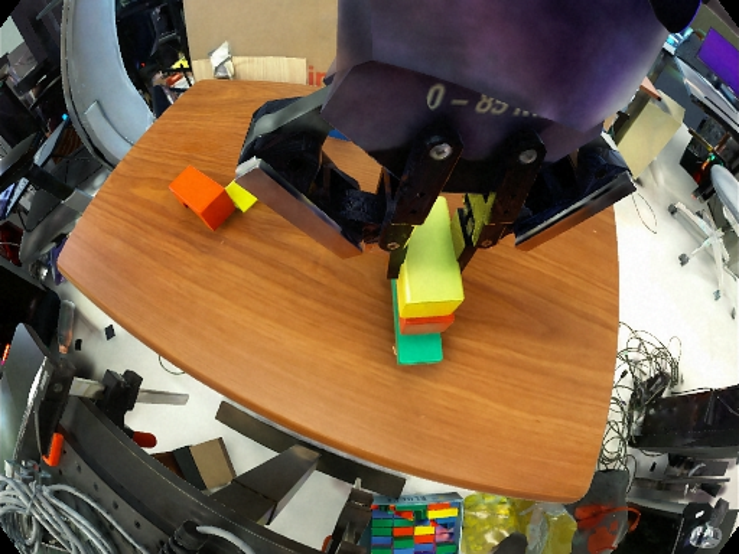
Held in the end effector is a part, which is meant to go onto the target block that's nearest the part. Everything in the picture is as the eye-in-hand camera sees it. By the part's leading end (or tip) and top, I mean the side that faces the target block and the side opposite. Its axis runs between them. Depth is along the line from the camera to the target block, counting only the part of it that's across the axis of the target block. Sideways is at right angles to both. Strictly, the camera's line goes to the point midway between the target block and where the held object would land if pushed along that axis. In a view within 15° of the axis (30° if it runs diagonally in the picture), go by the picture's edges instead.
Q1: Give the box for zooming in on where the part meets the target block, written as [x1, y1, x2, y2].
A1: [330, 160, 500, 330]
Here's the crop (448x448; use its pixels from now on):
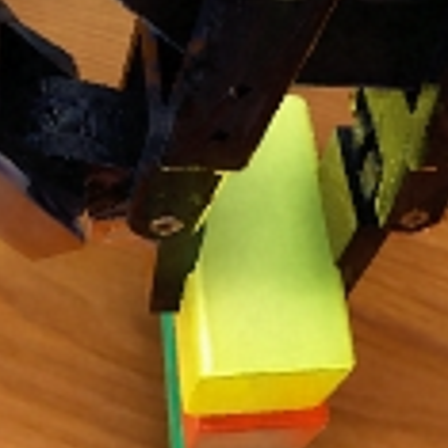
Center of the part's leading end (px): (236, 282)
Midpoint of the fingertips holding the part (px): (242, 268)
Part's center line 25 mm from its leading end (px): (255, 230)
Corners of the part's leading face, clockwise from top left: (160, 168), (280, 166), (318, 409), (182, 418)
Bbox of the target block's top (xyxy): [175, 181, 331, 432]
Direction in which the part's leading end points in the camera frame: [0.00, 0.38, 0.93]
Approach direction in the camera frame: [0.00, 0.39, 0.92]
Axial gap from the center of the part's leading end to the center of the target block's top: 1.6 mm
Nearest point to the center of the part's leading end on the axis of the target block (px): (252, 294)
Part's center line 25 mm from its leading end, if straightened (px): (255, 228)
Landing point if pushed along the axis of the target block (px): (235, 285)
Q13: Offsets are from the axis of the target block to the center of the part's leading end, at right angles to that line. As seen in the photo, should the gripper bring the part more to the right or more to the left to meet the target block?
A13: It should bring it more to the right.
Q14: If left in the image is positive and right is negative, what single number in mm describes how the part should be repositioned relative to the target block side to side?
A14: -4.3 mm
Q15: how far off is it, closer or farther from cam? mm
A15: farther, 1.4 mm
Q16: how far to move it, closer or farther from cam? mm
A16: closer, 1.4 mm
